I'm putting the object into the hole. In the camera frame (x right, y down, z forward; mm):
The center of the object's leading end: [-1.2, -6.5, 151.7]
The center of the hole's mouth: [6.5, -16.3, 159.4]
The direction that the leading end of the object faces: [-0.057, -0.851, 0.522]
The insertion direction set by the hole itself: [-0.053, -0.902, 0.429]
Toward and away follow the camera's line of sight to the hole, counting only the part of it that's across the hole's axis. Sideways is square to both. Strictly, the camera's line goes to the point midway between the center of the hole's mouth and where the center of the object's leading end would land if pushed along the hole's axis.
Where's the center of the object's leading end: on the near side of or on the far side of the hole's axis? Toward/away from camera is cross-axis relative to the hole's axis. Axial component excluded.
Near side
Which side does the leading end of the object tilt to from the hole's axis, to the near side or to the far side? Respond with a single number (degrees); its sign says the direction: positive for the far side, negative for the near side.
6
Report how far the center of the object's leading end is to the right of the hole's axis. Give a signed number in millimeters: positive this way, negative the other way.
-8
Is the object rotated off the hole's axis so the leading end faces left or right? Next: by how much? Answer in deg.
1 degree left
